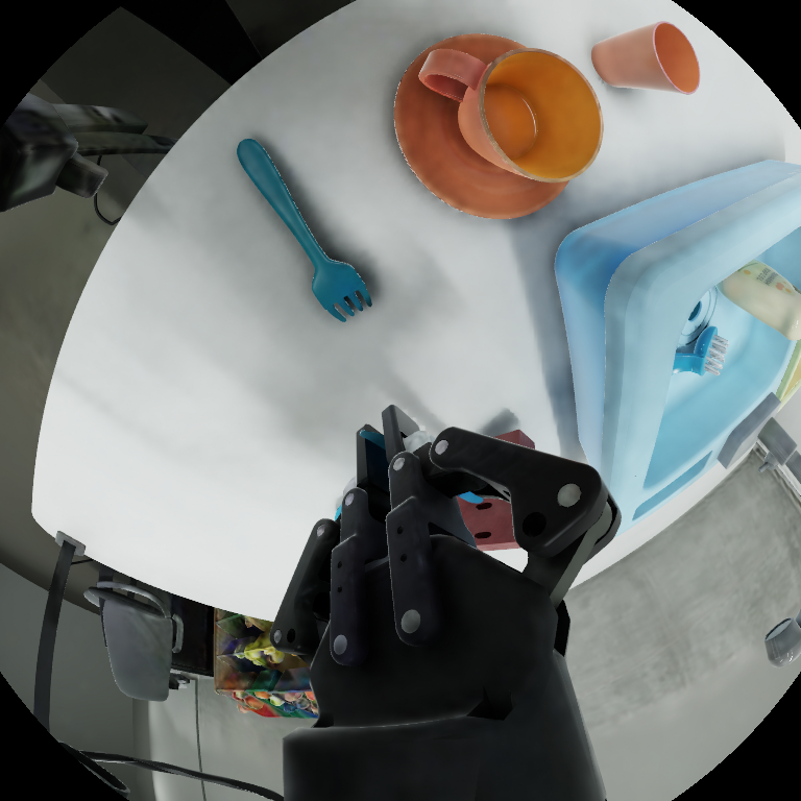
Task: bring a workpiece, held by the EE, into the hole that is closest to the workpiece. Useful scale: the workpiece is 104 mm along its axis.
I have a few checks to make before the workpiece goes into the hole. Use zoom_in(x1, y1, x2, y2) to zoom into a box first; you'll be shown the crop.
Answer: zoom_in(430, 440, 540, 550)
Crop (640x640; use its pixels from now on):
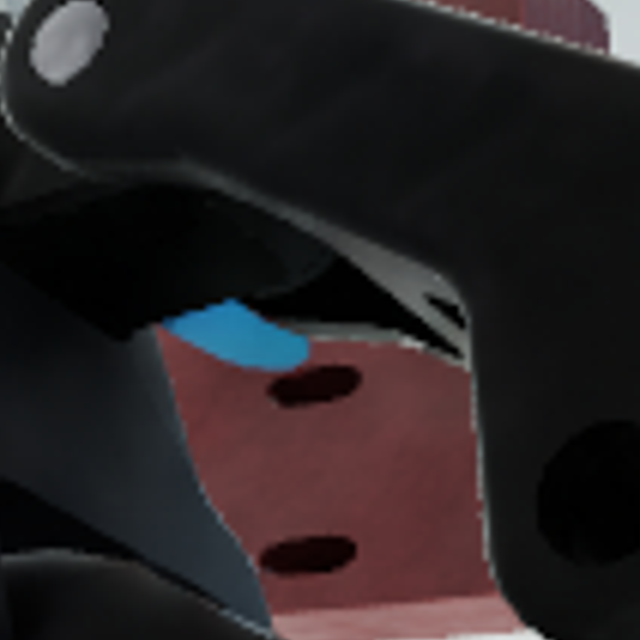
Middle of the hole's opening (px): (313, 385)
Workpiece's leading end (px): (288, 360)
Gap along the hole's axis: 9.8 mm
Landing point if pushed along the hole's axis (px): (332, 380)
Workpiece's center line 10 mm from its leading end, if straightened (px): (239, 338)
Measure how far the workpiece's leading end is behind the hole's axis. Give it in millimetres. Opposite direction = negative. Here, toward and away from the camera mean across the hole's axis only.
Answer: -2.2
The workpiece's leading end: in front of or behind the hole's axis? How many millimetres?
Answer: 2.2 mm in front
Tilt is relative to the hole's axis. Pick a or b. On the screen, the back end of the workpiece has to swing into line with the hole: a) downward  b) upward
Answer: a
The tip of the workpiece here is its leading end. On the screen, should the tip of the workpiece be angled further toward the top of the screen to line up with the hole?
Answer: Yes
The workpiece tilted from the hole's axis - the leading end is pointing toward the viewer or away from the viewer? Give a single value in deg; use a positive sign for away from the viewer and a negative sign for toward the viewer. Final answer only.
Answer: 4
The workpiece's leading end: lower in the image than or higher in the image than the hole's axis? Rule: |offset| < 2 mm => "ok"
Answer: ok
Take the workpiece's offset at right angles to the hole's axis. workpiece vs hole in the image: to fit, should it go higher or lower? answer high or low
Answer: low
